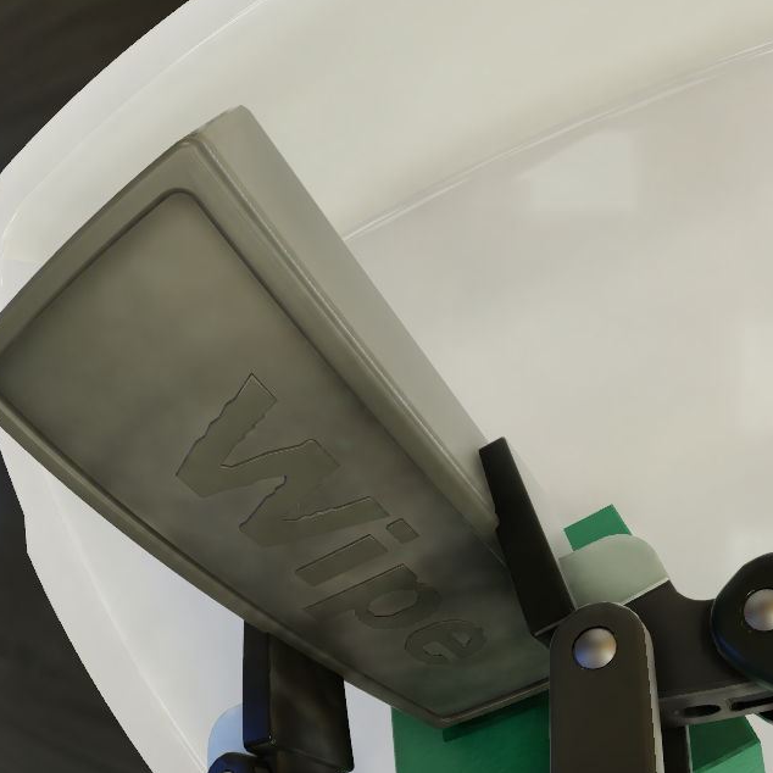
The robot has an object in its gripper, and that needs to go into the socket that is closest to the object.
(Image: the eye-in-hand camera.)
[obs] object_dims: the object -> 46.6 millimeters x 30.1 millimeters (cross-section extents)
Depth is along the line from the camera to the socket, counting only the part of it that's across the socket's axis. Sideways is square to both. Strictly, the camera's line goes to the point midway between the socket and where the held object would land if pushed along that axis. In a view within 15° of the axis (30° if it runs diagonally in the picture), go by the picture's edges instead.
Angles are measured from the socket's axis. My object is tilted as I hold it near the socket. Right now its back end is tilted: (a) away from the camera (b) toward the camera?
b
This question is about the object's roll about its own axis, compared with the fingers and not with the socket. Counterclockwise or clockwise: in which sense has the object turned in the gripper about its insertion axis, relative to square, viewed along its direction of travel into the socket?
Clockwise
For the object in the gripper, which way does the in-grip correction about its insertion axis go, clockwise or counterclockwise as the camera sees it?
counterclockwise
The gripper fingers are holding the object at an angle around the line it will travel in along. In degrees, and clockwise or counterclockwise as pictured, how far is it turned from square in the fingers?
2 degrees, clockwise
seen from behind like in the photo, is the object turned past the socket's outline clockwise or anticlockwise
clockwise
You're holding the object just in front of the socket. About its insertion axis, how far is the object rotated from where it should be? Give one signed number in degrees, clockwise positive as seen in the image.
+4°
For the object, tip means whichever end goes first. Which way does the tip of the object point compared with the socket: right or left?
Right
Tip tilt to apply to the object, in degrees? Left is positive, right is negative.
+8°
